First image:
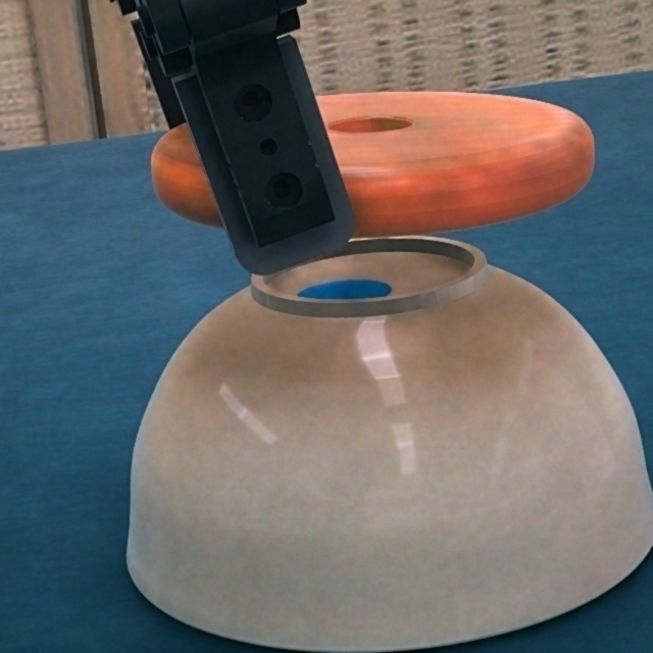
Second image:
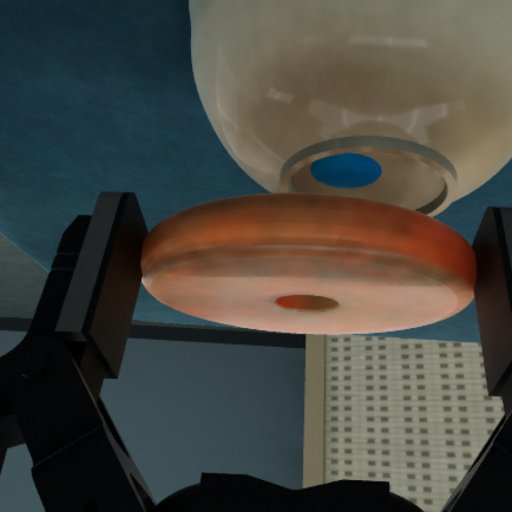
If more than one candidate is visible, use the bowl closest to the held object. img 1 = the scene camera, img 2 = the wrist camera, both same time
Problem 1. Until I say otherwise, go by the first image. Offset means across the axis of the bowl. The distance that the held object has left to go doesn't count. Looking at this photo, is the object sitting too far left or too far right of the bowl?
It's sitting too far right.
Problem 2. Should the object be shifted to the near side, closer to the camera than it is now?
No
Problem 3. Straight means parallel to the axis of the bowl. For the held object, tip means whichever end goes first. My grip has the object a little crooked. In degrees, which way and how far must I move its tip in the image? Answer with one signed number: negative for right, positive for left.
-2°
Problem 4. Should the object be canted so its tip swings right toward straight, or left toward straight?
Right
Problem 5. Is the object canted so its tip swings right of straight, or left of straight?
Left
